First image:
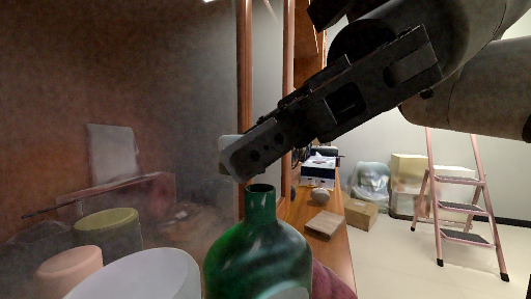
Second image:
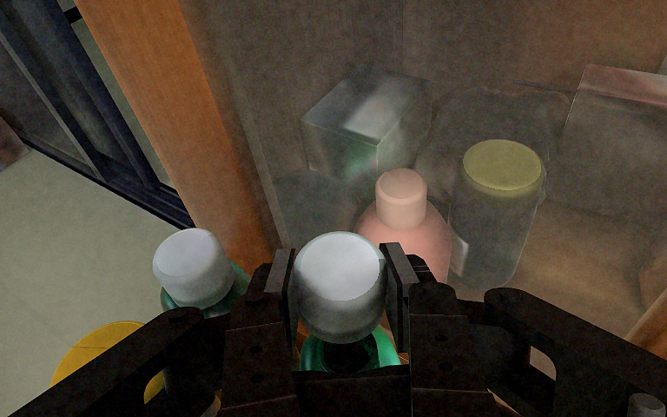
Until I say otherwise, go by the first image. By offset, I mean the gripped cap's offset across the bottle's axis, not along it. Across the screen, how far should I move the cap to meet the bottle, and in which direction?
11.9 mm to the right
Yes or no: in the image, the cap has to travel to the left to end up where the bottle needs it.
No
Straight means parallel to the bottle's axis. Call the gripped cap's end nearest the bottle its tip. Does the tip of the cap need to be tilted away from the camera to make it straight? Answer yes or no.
yes
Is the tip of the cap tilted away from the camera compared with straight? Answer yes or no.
no
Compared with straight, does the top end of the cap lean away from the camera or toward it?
away
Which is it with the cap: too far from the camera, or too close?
Too close to the camera, 2.6 mm.
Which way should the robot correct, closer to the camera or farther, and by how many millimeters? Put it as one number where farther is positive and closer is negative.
+2.6 mm
